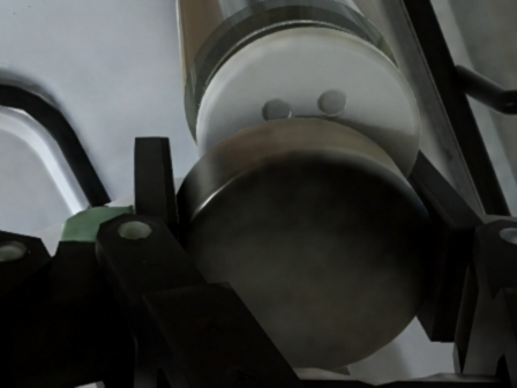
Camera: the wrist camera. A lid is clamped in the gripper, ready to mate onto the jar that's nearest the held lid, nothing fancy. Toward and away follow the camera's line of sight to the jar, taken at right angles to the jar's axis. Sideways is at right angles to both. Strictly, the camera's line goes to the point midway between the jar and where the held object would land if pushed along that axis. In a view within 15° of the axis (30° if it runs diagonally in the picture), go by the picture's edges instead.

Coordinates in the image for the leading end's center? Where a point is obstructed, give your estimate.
[288, 226]
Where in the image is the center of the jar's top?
[309, 142]
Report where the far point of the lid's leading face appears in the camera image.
[321, 320]
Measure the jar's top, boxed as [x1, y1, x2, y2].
[198, 36, 421, 238]
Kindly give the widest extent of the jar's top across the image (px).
226 px
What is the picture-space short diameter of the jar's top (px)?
199 px
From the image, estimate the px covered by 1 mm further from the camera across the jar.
5.1
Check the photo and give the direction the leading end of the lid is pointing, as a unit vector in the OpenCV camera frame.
[0.00, -0.33, 0.94]
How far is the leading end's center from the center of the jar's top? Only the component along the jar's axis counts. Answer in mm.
2 mm
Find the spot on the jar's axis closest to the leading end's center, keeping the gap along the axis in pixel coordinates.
[310, 146]
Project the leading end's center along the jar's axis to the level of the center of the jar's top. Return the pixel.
[287, 221]
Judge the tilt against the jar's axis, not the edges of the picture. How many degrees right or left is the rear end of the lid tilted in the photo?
3° right.
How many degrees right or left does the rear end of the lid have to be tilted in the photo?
3° left.
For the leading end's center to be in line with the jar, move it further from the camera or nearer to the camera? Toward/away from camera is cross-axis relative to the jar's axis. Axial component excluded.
Nearer
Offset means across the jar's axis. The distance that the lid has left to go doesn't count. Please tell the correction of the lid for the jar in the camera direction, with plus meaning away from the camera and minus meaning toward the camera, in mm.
-14 mm
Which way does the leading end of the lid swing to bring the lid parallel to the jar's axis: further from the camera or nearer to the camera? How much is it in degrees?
Further, 1°
